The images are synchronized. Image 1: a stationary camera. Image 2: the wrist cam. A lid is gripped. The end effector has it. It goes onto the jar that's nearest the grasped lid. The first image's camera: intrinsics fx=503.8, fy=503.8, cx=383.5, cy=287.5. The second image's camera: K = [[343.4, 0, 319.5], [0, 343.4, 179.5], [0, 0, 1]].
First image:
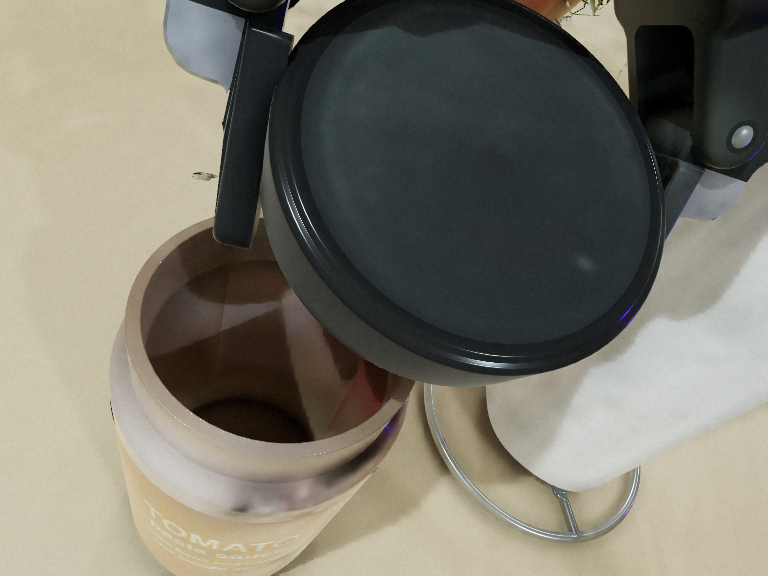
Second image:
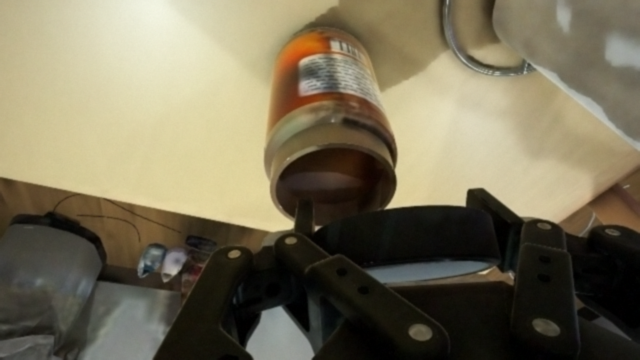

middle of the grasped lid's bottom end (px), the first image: [449, 200]
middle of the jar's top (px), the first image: [287, 313]
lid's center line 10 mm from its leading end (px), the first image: [471, 176]
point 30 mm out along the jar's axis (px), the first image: [315, 221]
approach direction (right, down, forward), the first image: [-0.31, 0.60, 0.74]
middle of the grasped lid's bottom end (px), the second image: [397, 232]
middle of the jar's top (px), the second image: [333, 192]
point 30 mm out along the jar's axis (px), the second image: [338, 239]
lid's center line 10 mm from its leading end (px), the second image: [401, 255]
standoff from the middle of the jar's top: 0.035 m
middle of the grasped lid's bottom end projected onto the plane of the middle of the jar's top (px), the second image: [383, 175]
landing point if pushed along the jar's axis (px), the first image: [392, 301]

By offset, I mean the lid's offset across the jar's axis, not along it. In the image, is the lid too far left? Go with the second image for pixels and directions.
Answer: No

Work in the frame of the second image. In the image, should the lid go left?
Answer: Yes

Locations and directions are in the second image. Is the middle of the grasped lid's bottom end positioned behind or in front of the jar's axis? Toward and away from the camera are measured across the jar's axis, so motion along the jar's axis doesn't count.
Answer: in front

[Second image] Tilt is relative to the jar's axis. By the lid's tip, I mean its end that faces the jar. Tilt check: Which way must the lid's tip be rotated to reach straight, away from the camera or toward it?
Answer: The tip must be rotated 22° away from the camera.

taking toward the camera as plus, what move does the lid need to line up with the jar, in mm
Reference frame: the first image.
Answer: +16 mm

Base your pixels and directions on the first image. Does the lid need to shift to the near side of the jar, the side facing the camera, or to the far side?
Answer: near
